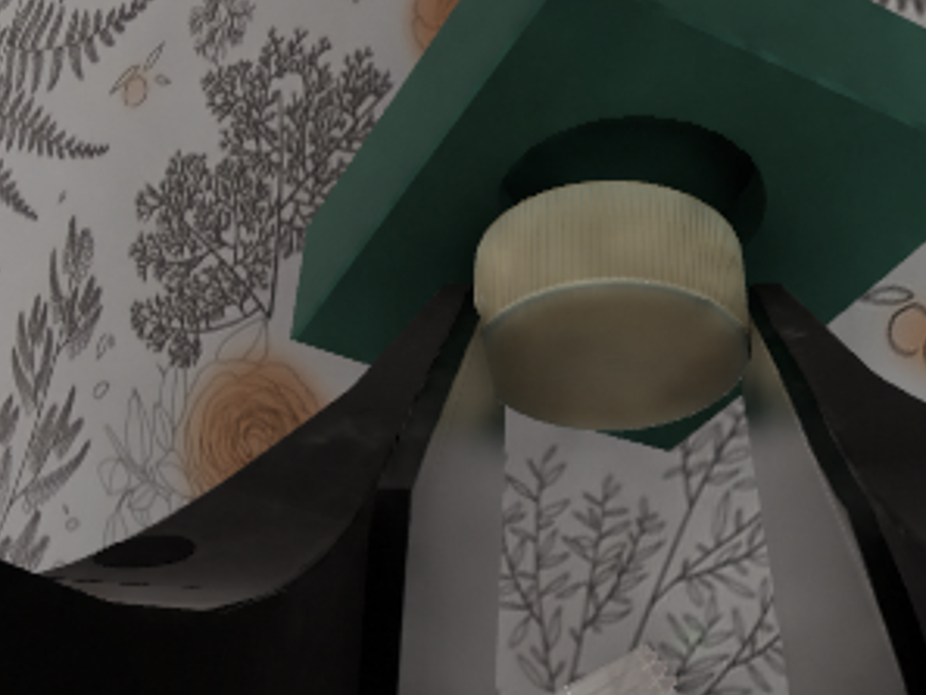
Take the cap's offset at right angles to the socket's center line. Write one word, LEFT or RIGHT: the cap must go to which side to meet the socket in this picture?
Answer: RIGHT

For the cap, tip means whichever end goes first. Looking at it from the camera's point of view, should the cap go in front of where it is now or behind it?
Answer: front
